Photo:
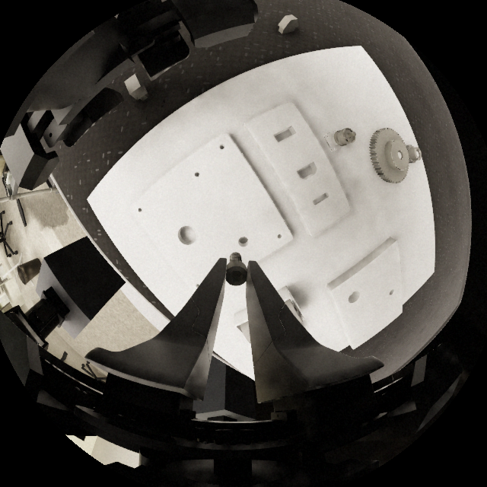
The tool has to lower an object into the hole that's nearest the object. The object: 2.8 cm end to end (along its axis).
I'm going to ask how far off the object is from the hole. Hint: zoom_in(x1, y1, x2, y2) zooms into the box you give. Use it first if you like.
zoom_in(180, 190, 280, 290)
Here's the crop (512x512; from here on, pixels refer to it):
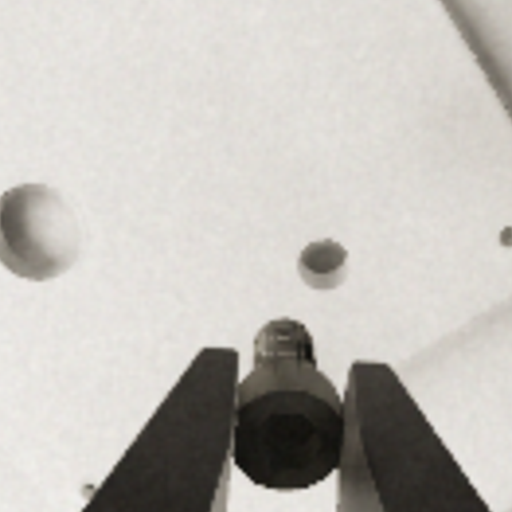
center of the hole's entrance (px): [324, 265]
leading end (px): [283, 344]
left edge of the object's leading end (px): [253, 346]
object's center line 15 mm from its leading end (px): [285, 390]
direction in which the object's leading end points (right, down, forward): [-0.06, -0.30, 0.95]
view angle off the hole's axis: 18°
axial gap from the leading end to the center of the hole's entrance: 33.3 mm
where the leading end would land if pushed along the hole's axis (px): [283, 268]
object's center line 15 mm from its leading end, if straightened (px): [283, 392]
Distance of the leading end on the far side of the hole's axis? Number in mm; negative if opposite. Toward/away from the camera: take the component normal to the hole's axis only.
0.0
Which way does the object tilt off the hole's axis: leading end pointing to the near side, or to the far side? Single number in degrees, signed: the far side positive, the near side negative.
1
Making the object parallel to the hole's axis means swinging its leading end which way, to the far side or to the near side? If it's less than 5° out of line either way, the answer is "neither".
neither
